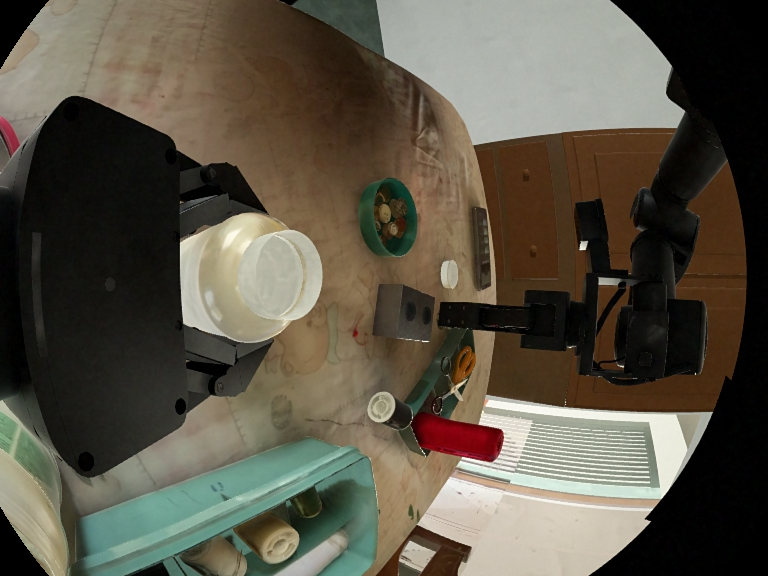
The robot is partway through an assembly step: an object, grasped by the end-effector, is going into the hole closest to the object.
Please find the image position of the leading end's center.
(439, 321)
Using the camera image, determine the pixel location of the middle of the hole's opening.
(426, 315)
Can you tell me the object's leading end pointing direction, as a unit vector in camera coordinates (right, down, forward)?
[-0.85, 0.13, 0.50]
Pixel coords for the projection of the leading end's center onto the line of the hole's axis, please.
(440, 316)
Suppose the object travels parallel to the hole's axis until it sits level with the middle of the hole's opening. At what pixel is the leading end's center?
(426, 320)
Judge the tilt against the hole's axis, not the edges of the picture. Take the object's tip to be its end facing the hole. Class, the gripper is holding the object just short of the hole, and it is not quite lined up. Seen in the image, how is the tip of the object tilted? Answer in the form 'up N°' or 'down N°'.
down 9°
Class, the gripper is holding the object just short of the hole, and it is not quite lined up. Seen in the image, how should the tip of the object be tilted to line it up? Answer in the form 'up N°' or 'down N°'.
up 9°
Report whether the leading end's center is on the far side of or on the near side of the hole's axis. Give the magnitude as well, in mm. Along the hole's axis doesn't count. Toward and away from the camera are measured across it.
Unclear from this view: probably between 3 mm to the near side and 9 mm to the far side. A closer look or another angle would help.
